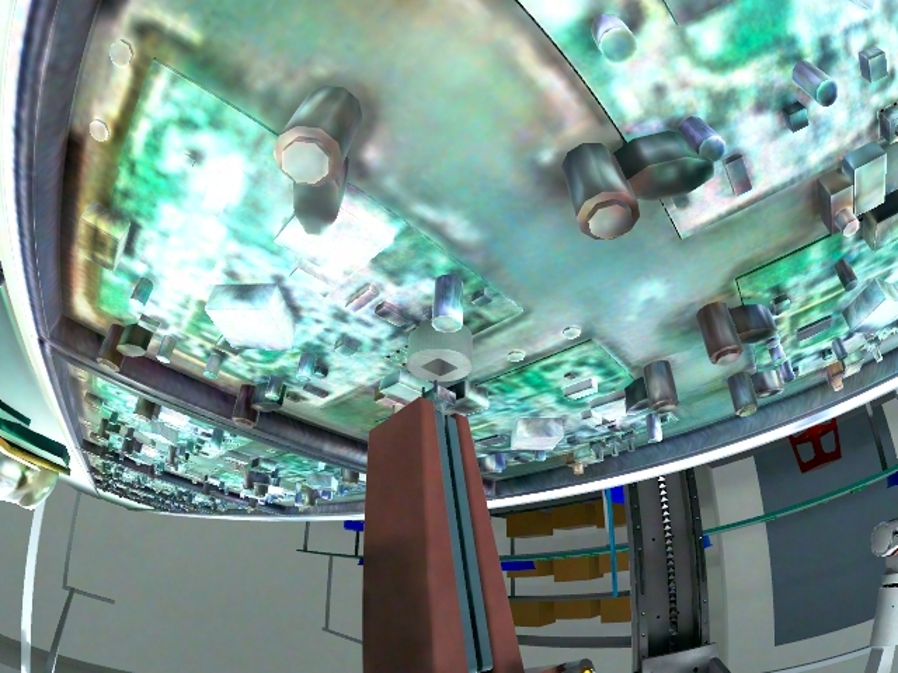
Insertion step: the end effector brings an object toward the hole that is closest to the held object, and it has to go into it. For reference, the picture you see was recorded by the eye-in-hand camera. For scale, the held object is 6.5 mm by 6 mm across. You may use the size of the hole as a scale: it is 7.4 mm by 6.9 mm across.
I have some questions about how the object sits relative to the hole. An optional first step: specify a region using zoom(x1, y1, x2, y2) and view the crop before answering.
zoom(360, 320, 510, 470)
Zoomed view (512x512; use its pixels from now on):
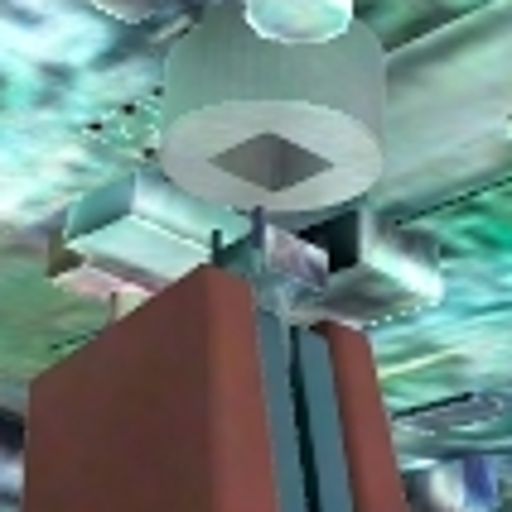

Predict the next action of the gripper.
Tilt the object's back end 5 deg to the far side, pivoting on its leading end. Then guide it straight in.

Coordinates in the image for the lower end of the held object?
[268, 234]

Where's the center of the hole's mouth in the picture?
[271, 163]

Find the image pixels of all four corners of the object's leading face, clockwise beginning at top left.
[210, 232], [260, 205], [325, 236], [275, 261]

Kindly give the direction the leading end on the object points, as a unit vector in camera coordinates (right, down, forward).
[-0.02, -0.80, 0.61]

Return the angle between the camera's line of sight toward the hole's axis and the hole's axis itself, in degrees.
62 deg

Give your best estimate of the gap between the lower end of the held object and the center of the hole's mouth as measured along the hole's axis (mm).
5.9 mm

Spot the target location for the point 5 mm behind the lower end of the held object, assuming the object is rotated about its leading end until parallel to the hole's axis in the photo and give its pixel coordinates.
[265, 296]

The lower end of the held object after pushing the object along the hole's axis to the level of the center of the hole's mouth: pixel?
[270, 164]
